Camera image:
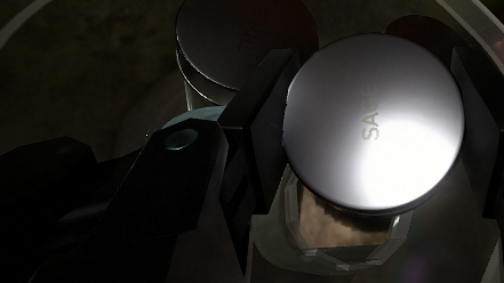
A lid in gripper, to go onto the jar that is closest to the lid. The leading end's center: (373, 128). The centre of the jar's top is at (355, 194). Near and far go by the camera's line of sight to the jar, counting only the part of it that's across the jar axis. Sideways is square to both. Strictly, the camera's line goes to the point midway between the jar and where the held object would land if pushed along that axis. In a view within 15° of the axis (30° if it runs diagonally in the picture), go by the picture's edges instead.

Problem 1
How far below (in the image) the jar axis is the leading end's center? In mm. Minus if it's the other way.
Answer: -13.0
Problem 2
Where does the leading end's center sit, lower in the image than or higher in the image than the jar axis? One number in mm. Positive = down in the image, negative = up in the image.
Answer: -13.0
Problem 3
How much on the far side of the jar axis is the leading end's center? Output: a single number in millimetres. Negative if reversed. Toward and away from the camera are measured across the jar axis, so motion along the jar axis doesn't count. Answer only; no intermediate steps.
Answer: 7.2
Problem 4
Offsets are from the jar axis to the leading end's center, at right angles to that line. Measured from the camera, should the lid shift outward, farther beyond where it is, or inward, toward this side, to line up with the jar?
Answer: Inward
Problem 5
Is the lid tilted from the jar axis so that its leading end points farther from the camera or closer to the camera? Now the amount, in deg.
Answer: farther, 26 deg
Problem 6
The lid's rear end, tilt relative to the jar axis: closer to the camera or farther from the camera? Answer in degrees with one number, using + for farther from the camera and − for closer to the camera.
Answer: -26
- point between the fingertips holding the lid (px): (371, 79)
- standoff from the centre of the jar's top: 15.5 mm
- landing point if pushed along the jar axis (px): (353, 143)
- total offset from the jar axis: 14.9 mm
